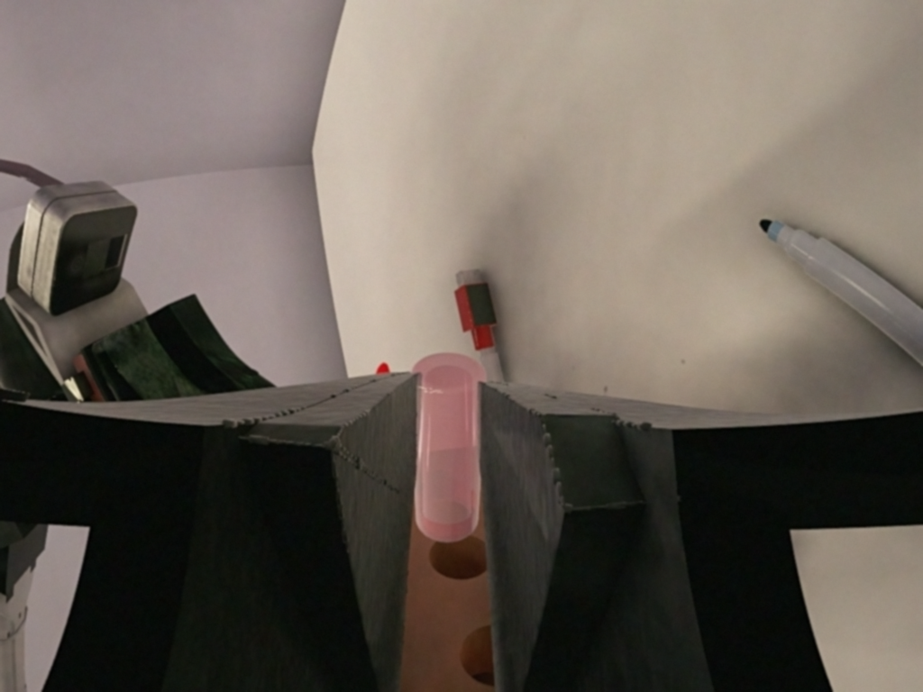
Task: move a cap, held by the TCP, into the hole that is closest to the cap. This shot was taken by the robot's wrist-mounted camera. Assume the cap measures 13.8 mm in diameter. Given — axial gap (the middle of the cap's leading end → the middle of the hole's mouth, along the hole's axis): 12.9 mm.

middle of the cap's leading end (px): (447, 518)
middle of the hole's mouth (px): (460, 555)
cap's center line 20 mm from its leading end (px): (447, 452)
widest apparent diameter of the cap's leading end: 62 px
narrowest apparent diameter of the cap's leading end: 47 px
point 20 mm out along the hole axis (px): (463, 494)
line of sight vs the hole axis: 42°
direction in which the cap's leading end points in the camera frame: [-0.03, 0.88, 0.48]
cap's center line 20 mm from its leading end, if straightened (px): (448, 444)
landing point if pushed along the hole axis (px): (446, 556)
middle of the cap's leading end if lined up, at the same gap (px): (462, 517)
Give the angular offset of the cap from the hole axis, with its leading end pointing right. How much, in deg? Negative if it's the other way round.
0
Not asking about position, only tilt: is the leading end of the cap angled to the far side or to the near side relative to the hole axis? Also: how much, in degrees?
7° to the far side
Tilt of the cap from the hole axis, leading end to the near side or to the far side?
far side
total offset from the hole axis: 3 mm
